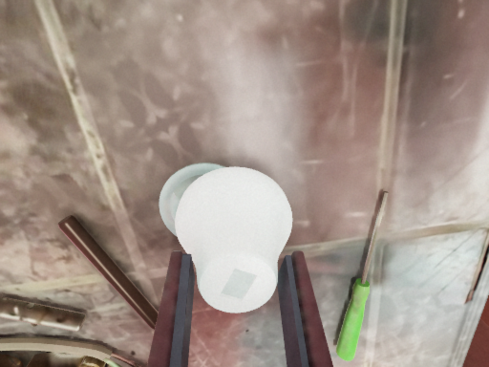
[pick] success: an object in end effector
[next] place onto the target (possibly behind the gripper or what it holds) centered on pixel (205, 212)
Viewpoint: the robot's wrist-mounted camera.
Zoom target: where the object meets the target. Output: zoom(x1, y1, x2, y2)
zoom(140, 110, 340, 310)
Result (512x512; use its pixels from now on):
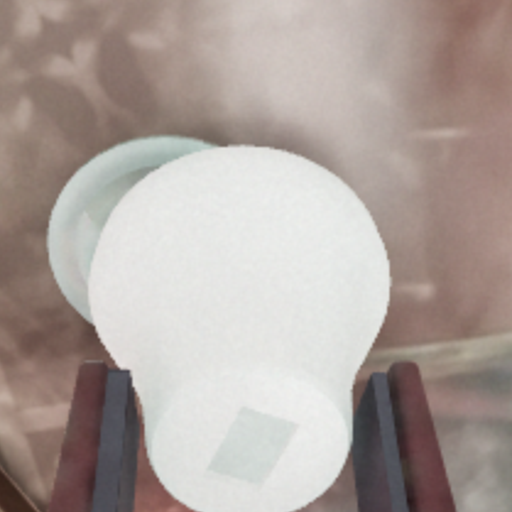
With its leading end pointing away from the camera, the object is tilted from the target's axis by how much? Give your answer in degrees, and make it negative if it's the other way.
-1
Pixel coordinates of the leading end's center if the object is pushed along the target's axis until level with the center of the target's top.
(239, 268)
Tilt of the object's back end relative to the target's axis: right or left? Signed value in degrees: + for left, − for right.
-1
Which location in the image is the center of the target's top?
(167, 263)
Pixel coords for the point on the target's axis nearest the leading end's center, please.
(167, 269)
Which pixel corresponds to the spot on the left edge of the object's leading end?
(96, 270)
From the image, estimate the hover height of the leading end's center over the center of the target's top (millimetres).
3 mm
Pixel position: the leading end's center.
(240, 275)
